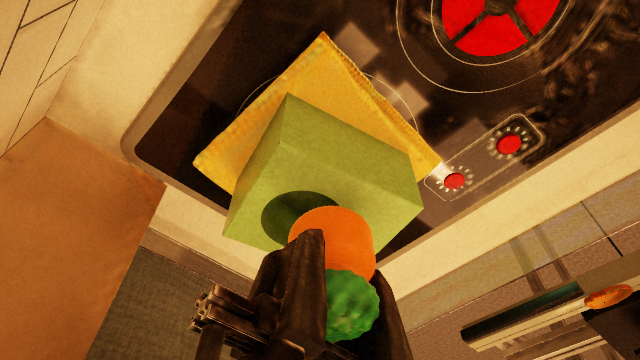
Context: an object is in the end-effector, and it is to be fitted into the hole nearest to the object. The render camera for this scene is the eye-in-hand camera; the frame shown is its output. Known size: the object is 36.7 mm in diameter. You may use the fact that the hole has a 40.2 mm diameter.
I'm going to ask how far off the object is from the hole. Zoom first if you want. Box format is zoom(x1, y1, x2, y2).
zoom(190, 120, 430, 360)
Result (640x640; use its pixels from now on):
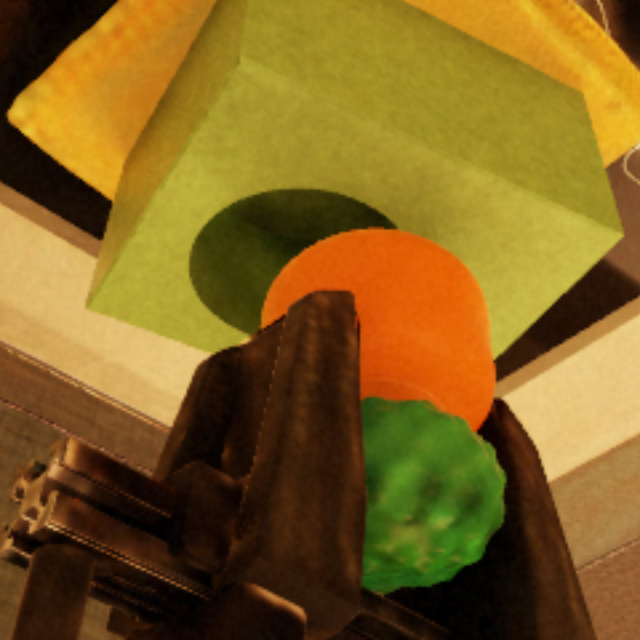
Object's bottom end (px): (374, 298)
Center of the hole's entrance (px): (301, 272)
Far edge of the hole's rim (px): (302, 346)
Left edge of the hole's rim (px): (188, 270)
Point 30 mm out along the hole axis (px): (293, 412)
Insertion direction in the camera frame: [0.01, -0.64, 0.77]
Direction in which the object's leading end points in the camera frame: [0.00, -0.63, 0.78]
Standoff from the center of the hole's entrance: 11.1 mm
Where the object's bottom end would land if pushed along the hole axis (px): (373, 251)
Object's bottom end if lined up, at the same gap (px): (299, 320)
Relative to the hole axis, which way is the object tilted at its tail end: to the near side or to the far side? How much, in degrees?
Near side, 1°
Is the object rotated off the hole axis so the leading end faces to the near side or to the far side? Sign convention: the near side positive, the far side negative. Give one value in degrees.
-1
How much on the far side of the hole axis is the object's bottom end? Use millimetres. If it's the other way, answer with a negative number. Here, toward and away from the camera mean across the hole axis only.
-5.9
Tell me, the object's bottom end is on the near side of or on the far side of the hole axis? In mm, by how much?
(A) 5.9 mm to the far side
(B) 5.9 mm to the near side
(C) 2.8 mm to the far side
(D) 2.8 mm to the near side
B
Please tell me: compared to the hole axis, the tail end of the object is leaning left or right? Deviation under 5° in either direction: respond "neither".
neither
